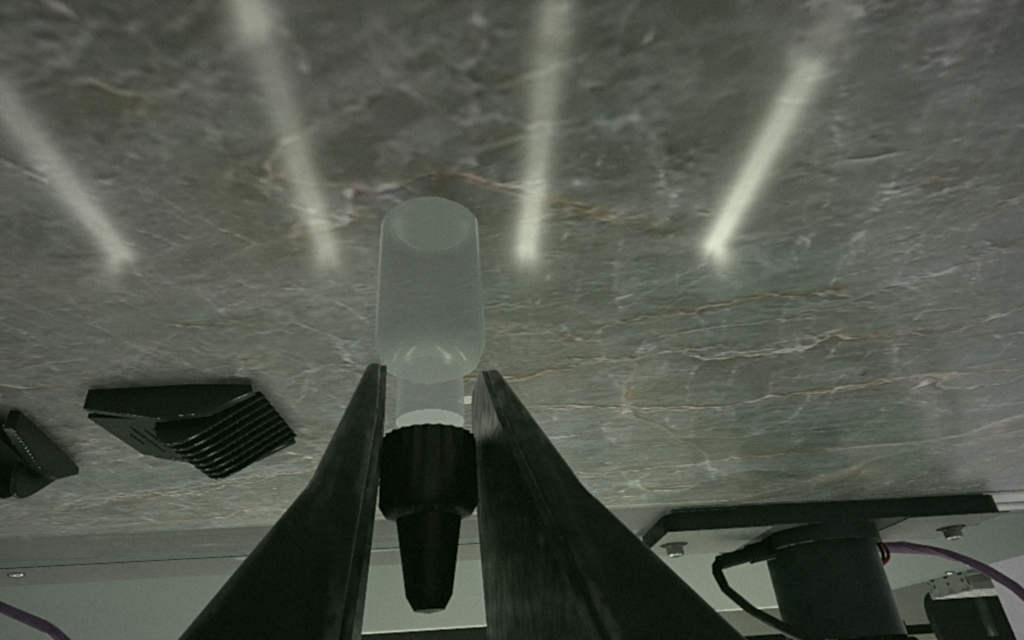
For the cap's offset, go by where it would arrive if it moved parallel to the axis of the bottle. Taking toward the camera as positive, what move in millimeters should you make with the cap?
-3.2 mm
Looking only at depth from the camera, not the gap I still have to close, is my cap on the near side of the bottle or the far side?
It's on the near side.
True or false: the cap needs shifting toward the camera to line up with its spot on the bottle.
False
